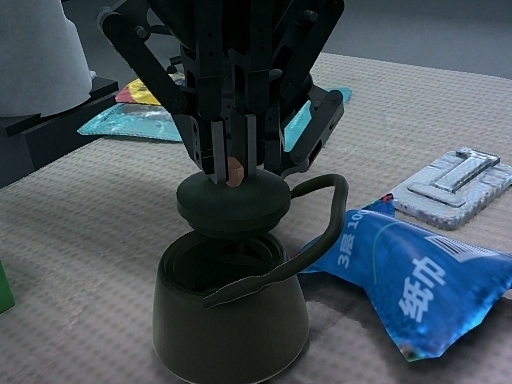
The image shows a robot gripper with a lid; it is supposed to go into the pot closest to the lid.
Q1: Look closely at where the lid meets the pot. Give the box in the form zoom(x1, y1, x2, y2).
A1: zoom(80, 100, 320, 340)
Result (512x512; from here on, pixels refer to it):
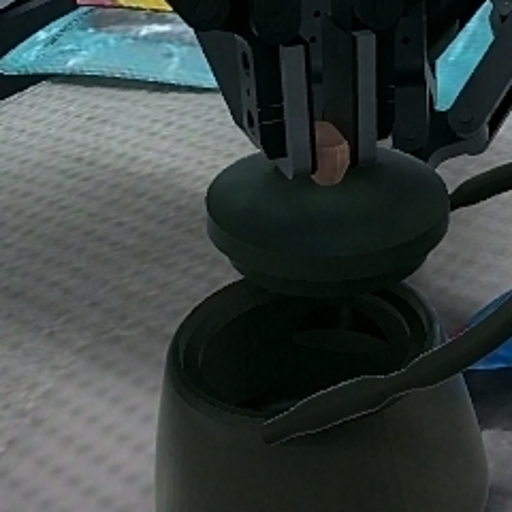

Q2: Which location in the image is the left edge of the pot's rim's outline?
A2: (178, 349)

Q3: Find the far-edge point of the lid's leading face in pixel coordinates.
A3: (321, 193)

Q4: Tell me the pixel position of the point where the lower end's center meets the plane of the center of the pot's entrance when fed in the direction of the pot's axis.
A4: (336, 312)

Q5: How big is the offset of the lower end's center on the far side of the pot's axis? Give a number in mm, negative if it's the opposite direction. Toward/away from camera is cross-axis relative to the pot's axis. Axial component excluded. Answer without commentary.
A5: +8.3

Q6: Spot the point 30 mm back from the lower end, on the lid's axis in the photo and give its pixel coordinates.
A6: (326, 143)

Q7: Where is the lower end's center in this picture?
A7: (328, 241)

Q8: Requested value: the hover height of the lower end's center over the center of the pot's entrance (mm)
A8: 23.6 mm

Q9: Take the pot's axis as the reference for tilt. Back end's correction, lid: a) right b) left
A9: b

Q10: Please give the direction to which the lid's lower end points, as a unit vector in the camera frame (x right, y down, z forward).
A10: [0.00, 0.88, 0.48]

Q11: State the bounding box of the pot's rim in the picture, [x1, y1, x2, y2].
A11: [179, 265, 427, 413]

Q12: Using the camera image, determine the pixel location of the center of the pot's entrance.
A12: (303, 333)
